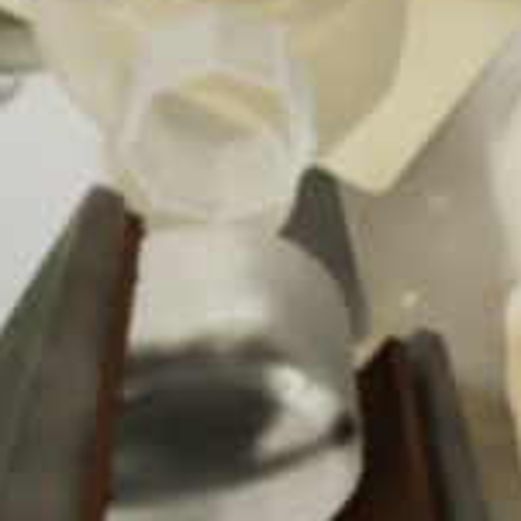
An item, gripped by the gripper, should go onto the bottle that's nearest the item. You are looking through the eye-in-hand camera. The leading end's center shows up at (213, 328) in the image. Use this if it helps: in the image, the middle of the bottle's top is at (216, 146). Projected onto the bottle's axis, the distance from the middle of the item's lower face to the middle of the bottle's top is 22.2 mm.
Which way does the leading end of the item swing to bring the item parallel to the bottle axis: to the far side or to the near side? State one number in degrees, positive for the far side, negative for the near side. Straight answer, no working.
1
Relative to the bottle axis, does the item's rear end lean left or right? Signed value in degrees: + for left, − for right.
0
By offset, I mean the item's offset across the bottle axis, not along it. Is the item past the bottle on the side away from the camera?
Yes
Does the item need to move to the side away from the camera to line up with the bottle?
No
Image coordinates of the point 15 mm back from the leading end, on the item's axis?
(210, 437)
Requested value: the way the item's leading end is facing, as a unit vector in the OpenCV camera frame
[-0.01, -0.51, 0.86]
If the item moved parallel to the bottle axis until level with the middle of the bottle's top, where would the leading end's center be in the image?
(218, 204)
